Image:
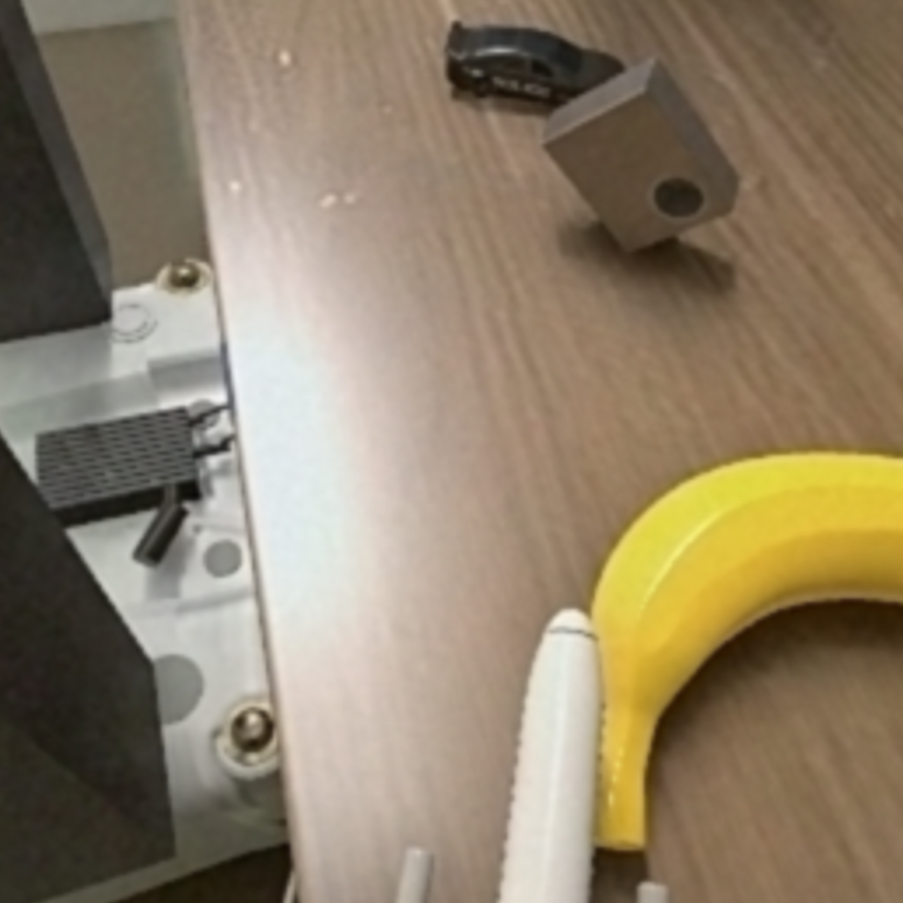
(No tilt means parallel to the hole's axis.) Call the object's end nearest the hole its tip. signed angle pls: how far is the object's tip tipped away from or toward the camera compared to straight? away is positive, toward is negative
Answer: -3.5°
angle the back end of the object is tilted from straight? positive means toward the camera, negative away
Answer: -3.5°
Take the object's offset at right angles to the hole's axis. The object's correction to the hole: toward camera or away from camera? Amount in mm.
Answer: Away from camera, 14.4 mm.
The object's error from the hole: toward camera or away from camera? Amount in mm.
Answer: Toward camera, 14.4 mm.
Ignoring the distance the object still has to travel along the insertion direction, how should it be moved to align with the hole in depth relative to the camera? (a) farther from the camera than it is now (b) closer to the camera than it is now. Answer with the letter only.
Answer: a
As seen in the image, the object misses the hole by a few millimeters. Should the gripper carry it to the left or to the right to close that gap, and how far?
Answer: To the left, 2.9 mm
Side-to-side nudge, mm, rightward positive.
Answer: -2.9 mm
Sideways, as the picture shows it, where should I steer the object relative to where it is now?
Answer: Further left
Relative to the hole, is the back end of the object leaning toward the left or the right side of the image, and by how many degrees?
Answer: Toward the right side, 9.7 degrees
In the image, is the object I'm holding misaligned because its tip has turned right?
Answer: No
